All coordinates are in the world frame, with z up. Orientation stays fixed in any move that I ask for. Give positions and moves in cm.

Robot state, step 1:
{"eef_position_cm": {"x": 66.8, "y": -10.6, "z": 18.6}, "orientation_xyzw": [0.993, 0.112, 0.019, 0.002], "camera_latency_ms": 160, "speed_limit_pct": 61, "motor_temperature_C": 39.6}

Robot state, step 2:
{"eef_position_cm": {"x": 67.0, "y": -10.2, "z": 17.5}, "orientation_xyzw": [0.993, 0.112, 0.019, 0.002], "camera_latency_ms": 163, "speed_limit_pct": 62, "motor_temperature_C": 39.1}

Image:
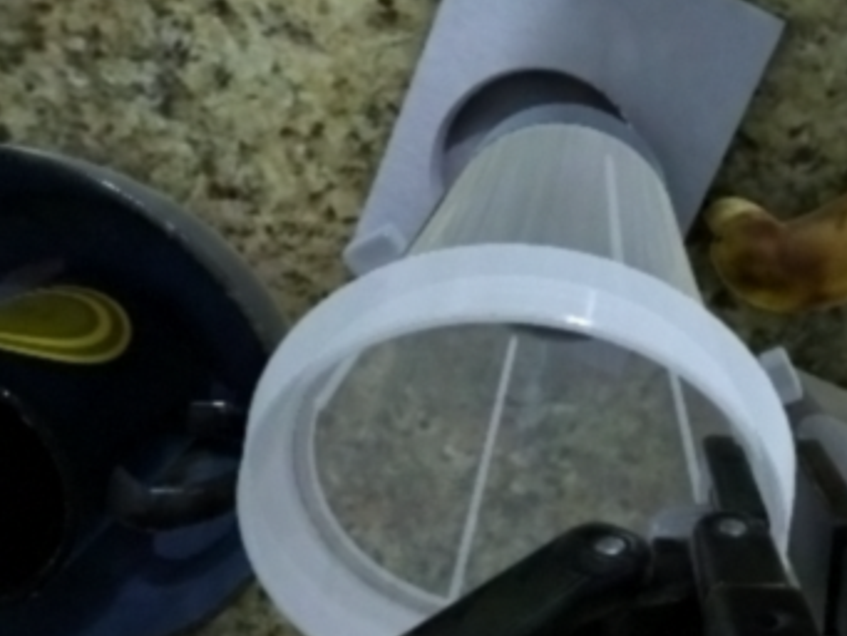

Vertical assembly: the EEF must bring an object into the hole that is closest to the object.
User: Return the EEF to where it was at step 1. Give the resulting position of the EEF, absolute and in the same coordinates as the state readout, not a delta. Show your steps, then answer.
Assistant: Now at {"x": 67.0, "y": -10.2, "z": 17.5}
Move by {"x": -0.2, "y": -0.4, "z": 1.1}
x: 67.0 - 0.2 = 66.8
y: -10.2 - 0.4 = -10.6
z: 17.5 + 1.1 = 18.6
Final answer: {"x": 66.8, "y": -10.6, "z": 18.6}
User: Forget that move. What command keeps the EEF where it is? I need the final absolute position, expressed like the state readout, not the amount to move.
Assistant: {"x": 67.0, "y": -10.2, "z": 17.5}
